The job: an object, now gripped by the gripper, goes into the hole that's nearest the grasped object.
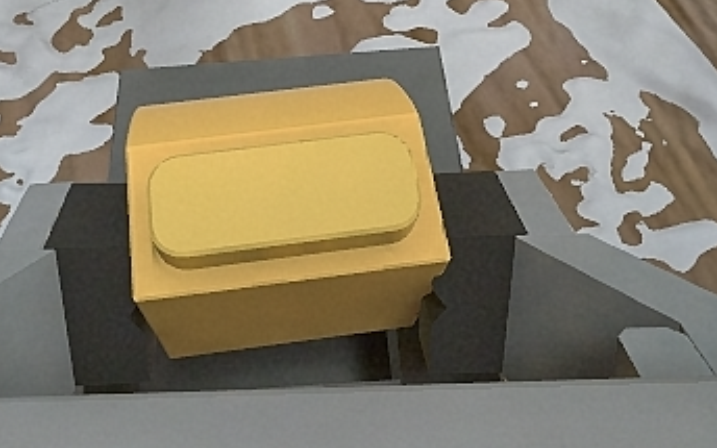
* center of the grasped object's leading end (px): [277, 226]
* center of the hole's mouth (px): [266, 269]
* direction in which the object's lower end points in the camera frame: [0.00, 0.46, 0.89]
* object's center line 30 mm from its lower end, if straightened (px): [254, 86]
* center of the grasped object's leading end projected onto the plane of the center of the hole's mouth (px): [279, 241]

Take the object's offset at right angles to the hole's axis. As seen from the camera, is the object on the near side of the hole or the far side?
far

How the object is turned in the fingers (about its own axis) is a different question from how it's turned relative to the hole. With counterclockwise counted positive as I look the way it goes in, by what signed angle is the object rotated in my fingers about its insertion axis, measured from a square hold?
6°

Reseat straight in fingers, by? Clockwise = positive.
+6°

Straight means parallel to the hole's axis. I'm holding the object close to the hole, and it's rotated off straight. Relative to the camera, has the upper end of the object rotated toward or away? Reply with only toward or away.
toward

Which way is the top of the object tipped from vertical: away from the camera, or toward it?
toward

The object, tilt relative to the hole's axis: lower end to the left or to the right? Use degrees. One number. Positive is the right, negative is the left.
-2

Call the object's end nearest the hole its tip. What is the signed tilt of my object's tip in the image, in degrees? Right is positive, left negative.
-2°

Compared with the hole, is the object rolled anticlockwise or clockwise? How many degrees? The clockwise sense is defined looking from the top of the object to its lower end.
anticlockwise, 5 degrees

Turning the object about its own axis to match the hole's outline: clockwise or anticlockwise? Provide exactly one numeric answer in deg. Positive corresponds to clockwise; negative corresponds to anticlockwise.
+5
